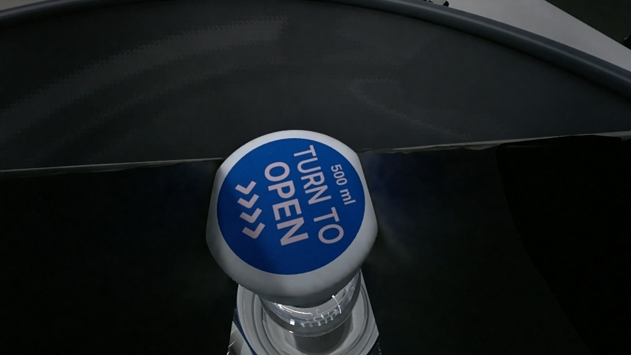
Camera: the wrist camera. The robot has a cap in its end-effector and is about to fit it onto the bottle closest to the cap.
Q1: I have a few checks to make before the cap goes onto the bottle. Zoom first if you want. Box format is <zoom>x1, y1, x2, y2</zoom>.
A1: <zoom>150, 135, 370, 355</zoom>
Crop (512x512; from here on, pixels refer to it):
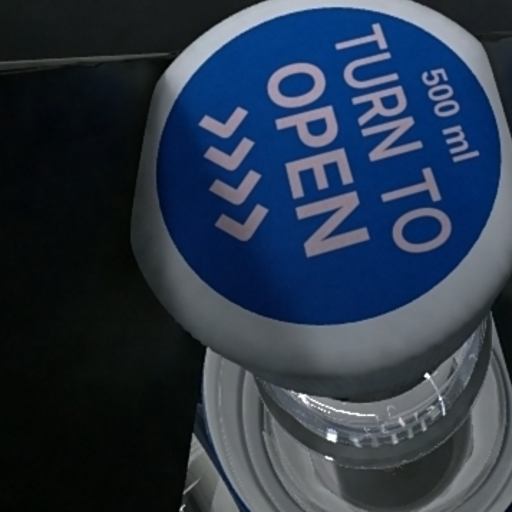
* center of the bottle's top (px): (362, 289)
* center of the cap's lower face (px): (345, 216)
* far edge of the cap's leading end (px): (314, 80)
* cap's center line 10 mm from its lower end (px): (336, 178)
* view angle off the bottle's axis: 14.1°
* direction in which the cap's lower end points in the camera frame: [0.01, 0.48, 0.88]
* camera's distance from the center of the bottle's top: 6.7 cm
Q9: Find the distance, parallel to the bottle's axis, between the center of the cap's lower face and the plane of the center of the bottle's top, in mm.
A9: Can't tell exactly from nearly end-on: roughly 8 to 19 mm. A side view would settle it.
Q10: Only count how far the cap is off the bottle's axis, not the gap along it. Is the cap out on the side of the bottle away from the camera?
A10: Yes
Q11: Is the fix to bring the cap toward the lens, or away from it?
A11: Toward the lens, 4.5 mm.
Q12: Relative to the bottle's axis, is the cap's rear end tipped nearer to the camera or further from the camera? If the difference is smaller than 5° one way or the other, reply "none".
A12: none
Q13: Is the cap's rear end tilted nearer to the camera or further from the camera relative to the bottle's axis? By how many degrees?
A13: 2.7° nearer
